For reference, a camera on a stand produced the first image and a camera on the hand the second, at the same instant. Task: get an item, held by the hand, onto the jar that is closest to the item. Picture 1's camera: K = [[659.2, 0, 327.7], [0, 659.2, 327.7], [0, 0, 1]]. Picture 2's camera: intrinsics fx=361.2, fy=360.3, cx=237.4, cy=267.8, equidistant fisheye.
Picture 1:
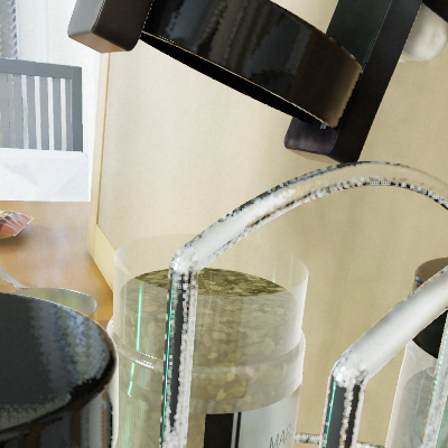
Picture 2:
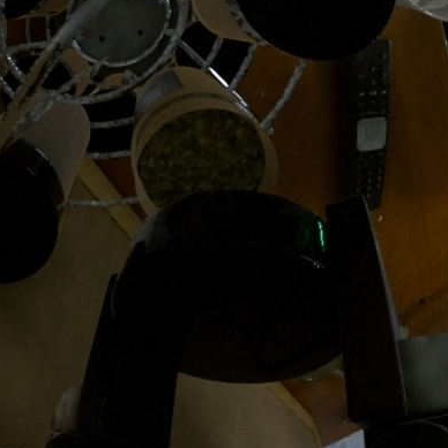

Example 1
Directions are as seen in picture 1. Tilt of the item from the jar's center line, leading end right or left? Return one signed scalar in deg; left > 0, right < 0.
+18

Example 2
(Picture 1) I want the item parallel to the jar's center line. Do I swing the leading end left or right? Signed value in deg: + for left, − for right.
-18

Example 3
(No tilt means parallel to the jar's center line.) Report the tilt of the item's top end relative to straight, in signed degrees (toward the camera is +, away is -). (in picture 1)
-7°

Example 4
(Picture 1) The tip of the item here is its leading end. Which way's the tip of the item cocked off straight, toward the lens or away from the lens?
Toward

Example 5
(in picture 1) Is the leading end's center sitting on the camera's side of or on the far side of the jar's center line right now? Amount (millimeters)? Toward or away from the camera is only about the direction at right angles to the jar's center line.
far side, 6.5 mm

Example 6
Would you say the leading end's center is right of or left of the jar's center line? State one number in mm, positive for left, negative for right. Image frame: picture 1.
-1.0

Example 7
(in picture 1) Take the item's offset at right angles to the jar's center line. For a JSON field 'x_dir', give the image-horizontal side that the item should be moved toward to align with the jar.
left

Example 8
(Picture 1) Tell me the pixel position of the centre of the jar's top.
(211, 296)

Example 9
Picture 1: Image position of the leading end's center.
(231, 81)

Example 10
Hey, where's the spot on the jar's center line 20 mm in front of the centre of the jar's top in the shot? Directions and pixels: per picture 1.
(217, 202)

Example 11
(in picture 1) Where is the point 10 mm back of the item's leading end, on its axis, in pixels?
(252, 31)

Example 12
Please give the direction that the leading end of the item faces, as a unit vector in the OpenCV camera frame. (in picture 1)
[-0.42, 0.89, 0.20]

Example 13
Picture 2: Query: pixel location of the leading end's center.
(237, 281)

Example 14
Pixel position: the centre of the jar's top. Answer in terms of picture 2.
(204, 168)

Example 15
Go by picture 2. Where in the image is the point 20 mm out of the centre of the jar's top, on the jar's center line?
(217, 200)

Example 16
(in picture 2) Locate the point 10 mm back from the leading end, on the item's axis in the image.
(233, 322)

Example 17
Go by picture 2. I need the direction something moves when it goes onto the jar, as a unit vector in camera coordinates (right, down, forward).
[-0.23, -0.61, 0.75]

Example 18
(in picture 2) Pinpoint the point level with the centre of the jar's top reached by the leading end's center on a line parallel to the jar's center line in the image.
(204, 188)

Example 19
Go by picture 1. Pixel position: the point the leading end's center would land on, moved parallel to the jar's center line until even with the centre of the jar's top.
(216, 286)
